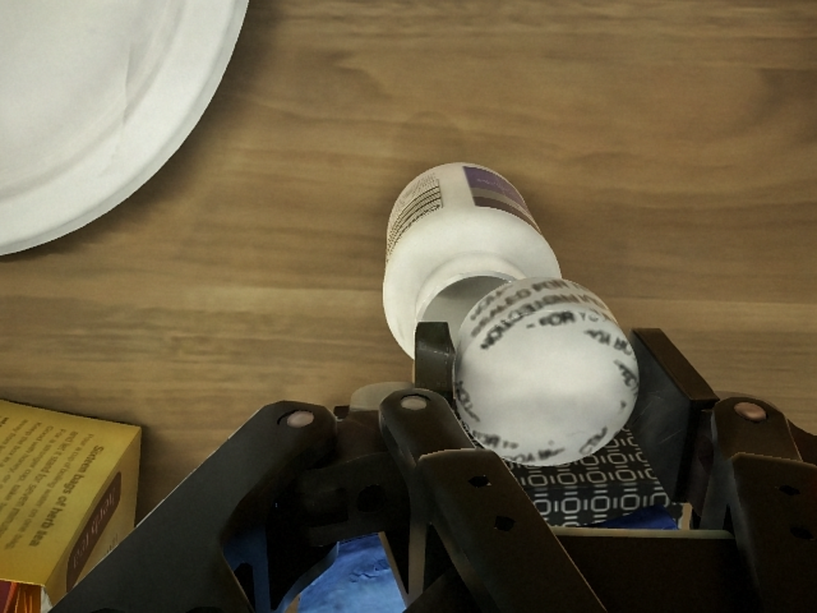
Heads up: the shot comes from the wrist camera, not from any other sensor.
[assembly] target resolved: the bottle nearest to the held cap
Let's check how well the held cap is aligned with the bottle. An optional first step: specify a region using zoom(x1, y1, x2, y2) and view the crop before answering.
zoom(340, 163, 790, 613)
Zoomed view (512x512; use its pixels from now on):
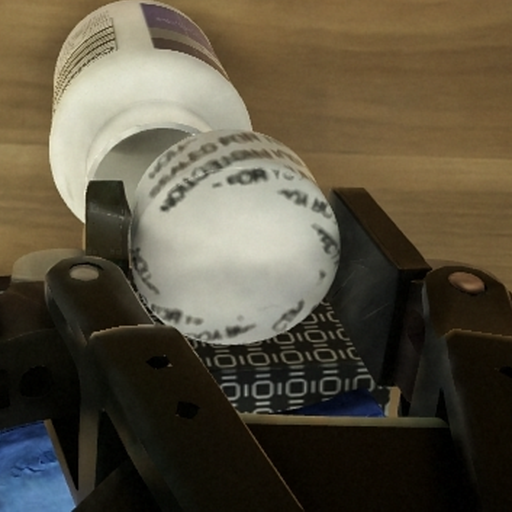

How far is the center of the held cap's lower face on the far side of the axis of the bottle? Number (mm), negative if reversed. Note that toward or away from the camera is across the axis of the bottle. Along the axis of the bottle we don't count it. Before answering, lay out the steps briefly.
Leading end at (224, 214), bottle at (160, 193)
Gap along the axis ≈ 3.0 mm
Pushed straight on, it lands at (222, 207)
Its miss has a component of 29.8 px away from the camera
Scale that way ≈ 4.46 px/mm
Offset = 29.8 / 4.46 = 6.7 mm
Final answer: 6.7

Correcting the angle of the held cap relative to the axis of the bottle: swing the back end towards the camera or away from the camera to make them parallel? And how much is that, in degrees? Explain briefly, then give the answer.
Leading end at (224, 214)
10 mm back along its center line: (232, 239)
If it were straight, that would be at (232, 237)
The difference has a component of 2.5 px away from the camera
At about 4.66 px/mm, that's 2.5 / 4.66 = 0.5 mm
Its back end leans asin(0.5 / 10) = 3° that way, so its leading end points towards the camera
Final answer: Towards, 3°
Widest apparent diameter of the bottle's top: 153 px
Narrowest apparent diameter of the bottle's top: 138 px
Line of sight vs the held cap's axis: 31°
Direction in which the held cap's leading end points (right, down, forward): [0.00, -0.43, 0.90]
